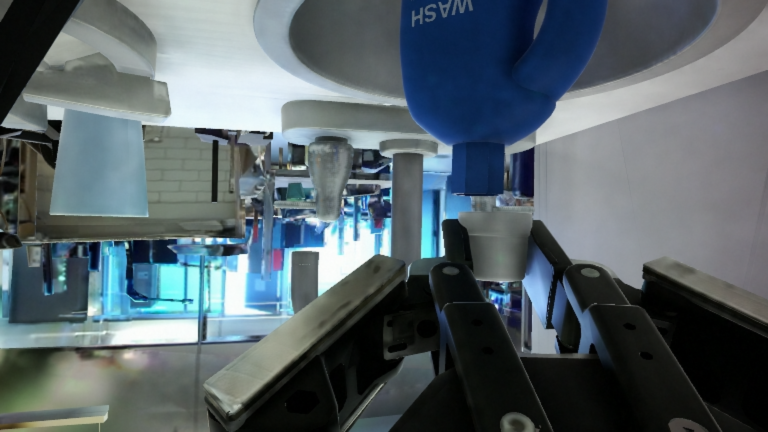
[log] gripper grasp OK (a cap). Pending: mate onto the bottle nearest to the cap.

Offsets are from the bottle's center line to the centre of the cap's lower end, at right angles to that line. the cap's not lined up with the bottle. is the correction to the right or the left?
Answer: to the left
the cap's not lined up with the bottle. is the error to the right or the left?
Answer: to the right
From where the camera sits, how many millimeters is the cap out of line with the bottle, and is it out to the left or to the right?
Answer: 6.2 mm, to the right
